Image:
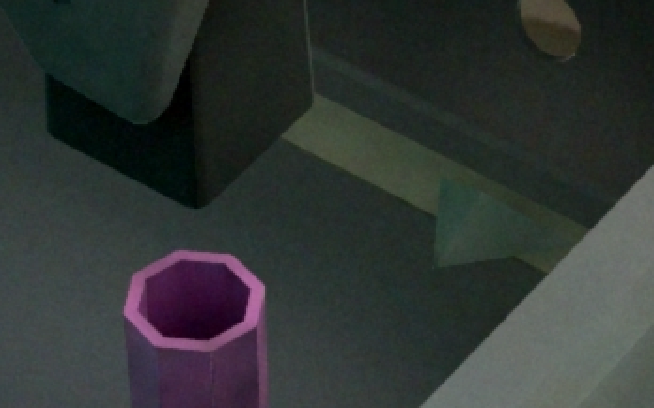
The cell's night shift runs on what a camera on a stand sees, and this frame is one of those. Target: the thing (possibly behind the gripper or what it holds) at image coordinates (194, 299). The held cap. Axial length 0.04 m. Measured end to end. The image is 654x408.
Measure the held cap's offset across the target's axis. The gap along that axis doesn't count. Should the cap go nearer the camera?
No
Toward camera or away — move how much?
1.6 mm away from the camera.
